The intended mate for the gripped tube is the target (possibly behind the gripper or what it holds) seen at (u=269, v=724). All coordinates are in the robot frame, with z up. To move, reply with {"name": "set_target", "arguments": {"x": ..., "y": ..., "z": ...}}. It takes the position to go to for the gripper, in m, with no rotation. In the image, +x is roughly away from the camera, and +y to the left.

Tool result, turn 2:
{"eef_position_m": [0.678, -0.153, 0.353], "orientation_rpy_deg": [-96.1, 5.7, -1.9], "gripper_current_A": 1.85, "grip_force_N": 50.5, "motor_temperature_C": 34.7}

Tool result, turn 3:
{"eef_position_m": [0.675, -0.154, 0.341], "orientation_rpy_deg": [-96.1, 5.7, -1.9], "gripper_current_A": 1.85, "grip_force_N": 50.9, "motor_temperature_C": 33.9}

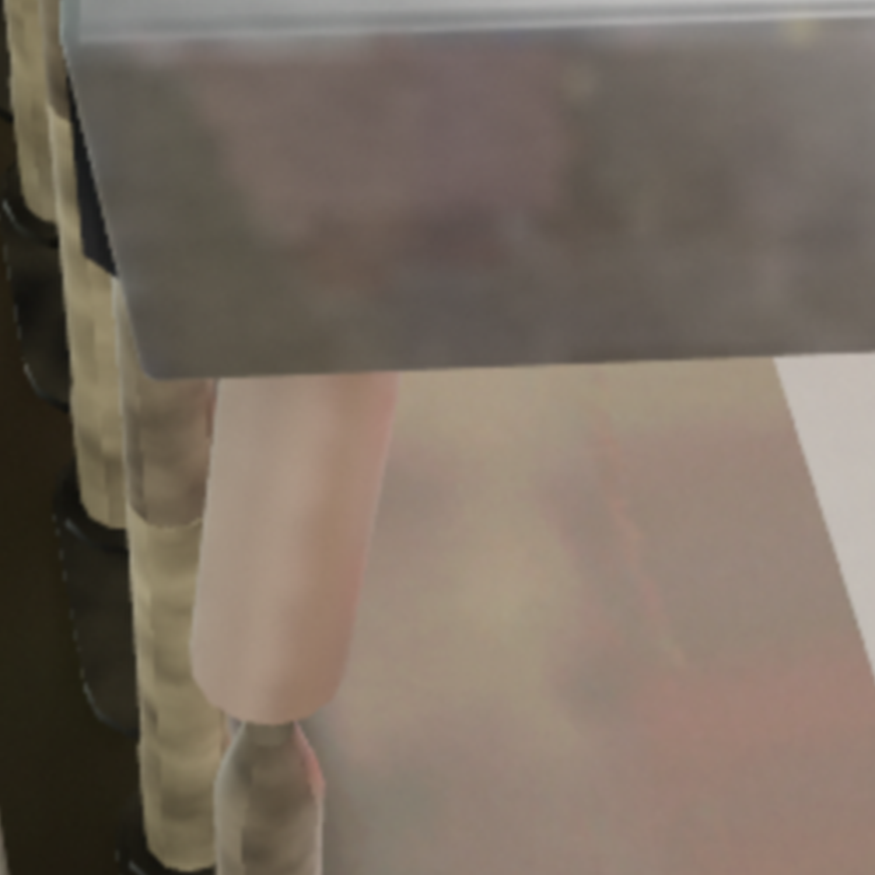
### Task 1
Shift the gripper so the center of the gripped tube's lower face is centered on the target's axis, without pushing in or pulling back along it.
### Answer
{"name": "set_target", "arguments": {"x": 0.673, "y": -0.154, "z": 0.341}}

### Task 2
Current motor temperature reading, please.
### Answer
33.9 C

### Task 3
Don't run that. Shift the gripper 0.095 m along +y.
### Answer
{"name": "set_target", "arguments": {"x": 0.675, "y": -0.059, "z": 0.341}}
